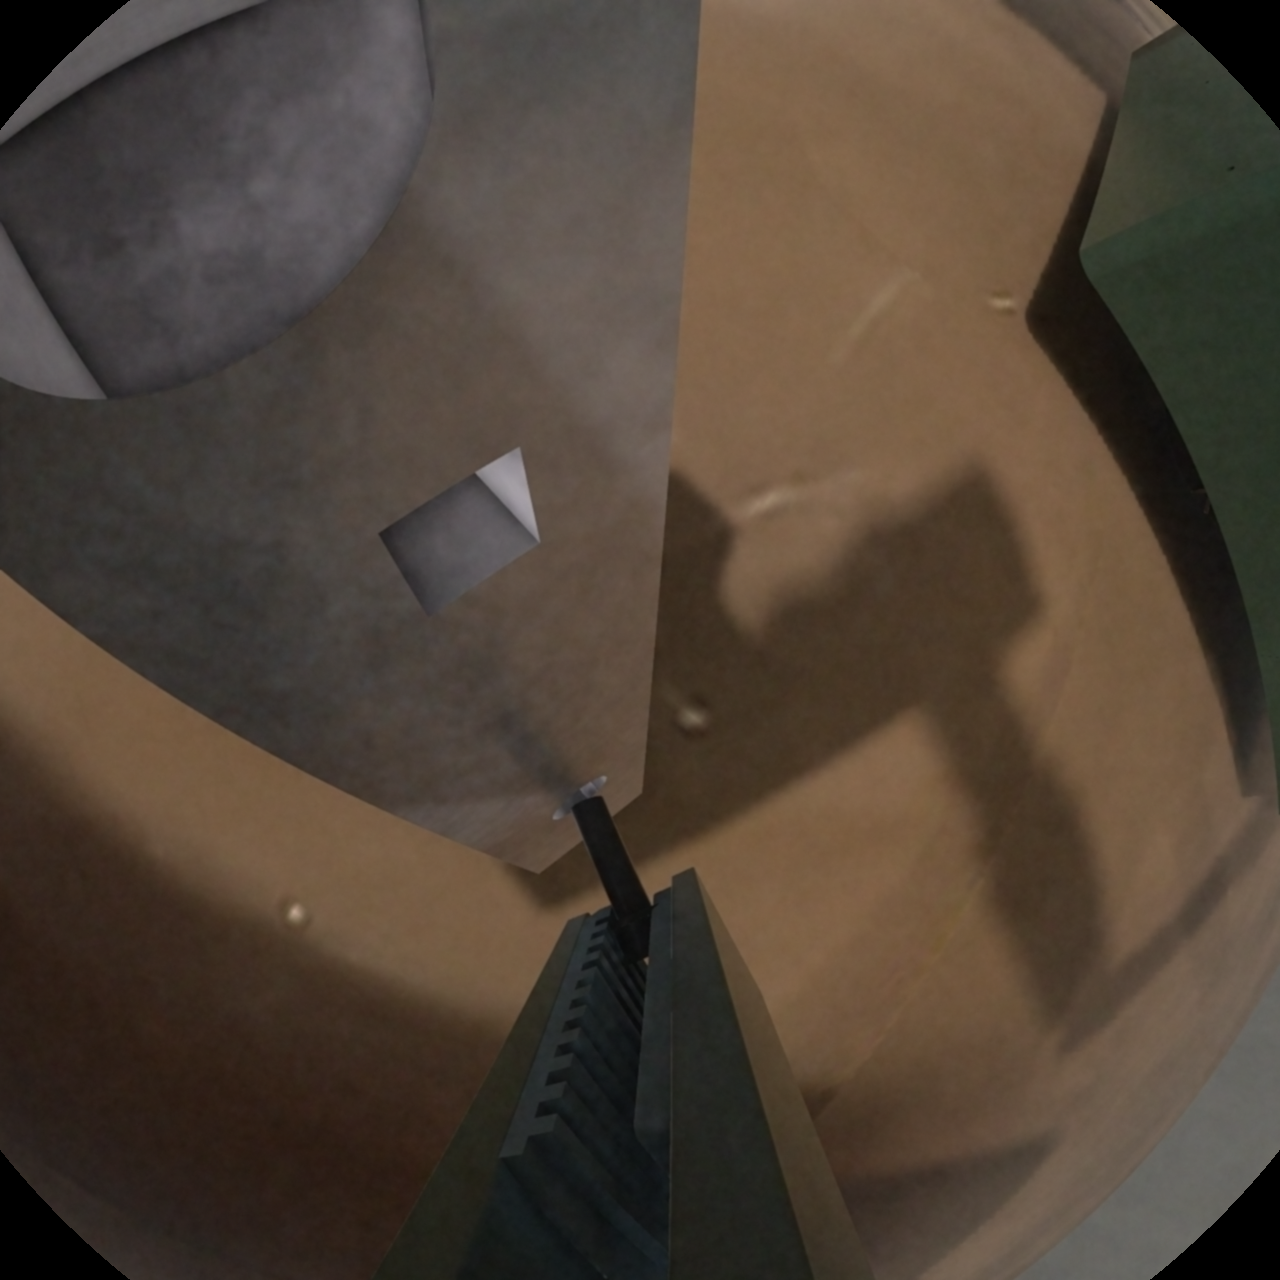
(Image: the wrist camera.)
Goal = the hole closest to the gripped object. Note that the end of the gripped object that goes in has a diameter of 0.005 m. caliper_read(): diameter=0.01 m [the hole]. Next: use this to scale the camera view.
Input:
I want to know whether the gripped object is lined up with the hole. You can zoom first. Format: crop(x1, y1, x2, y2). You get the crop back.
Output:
crop(530, 730, 770, 970)
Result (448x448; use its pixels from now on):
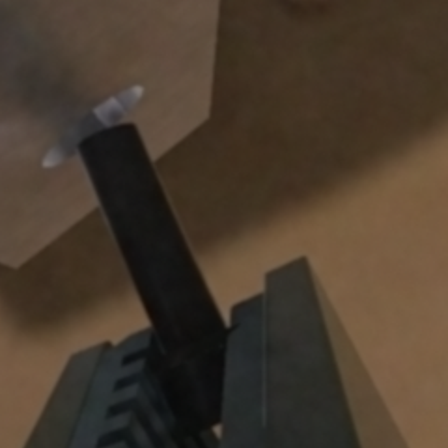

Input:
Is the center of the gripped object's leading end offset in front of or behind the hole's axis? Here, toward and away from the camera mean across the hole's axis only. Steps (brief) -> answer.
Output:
Leading end at (106, 136), hole at (93, 127)
Gap along the axis ≈ 1.6 mm
Pushed straight in, it lands at (93, 120)
Its miss has a component of 5.3 px toward the viewer
Scale that way ≈ 2.64 px/mm
Offset = 5.3 / 2.64 = 2.0 mm
Answer: in front

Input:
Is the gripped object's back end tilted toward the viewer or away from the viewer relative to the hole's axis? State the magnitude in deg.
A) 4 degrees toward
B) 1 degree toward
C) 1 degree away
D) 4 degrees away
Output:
A

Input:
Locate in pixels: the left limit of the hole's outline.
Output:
(43, 167)

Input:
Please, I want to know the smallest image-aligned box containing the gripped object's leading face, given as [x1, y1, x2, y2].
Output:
[75, 122, 136, 150]

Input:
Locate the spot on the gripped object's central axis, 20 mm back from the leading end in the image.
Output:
(214, 380)

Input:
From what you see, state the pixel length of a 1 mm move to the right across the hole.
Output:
12.8

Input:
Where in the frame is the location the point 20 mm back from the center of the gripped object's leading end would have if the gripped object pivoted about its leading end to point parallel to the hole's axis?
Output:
(280, 339)

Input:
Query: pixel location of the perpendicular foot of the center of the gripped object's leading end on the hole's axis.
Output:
(106, 143)
